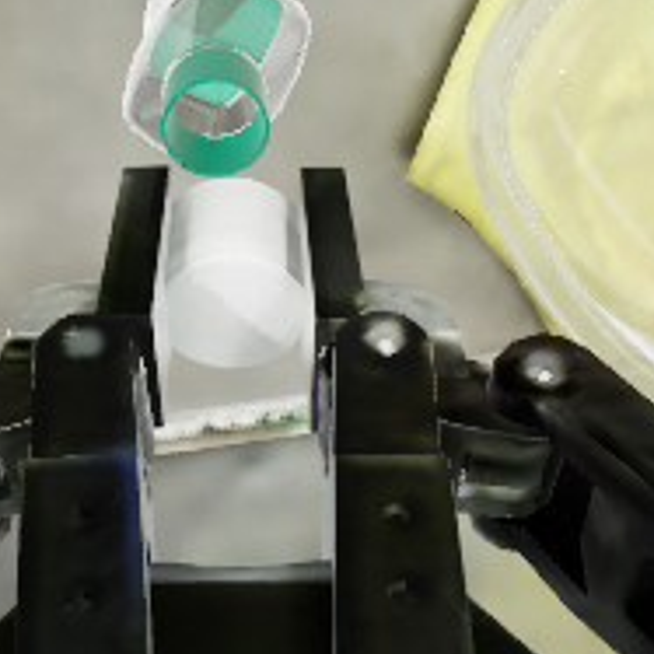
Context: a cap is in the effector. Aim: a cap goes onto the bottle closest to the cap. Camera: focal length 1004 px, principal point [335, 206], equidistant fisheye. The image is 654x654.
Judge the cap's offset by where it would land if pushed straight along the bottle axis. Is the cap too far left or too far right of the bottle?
right
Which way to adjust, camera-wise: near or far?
Near.
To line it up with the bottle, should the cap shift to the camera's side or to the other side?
the camera's side
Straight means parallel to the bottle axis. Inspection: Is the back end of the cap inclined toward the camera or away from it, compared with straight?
The back end is inclined 8° away from the camera.
